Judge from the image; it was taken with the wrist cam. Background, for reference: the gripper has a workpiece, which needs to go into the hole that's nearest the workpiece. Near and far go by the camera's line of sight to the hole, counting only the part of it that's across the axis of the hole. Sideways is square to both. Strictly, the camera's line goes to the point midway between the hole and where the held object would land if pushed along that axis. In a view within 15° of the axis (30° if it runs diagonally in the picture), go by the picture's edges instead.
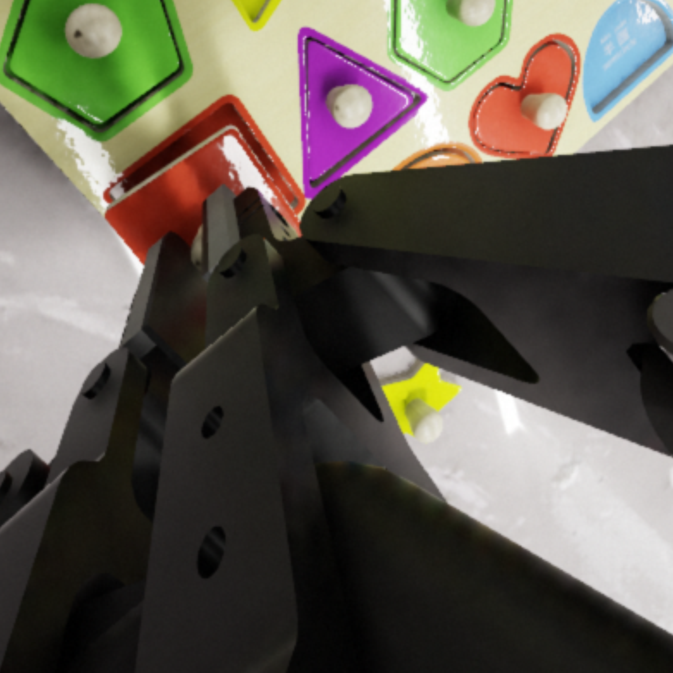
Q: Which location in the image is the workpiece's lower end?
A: (210, 221)

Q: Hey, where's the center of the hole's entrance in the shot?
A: (210, 198)

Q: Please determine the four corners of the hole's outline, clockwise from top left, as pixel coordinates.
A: (104, 193), (230, 98), (302, 203), (192, 293)

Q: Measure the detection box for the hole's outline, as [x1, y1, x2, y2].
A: [104, 98, 302, 293]

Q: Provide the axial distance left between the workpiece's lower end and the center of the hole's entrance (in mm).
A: 11.0 mm

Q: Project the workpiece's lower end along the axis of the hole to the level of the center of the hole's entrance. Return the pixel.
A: (200, 203)

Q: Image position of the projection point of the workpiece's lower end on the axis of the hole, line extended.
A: (221, 216)

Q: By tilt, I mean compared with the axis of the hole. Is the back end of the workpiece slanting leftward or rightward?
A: It slants leftward.

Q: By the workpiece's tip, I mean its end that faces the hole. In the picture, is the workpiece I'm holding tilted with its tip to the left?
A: No

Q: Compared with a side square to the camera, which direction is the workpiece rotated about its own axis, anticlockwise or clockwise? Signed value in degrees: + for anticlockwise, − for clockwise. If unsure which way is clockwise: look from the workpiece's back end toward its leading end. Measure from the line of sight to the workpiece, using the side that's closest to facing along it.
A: 25

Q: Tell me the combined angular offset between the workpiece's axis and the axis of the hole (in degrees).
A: 10°
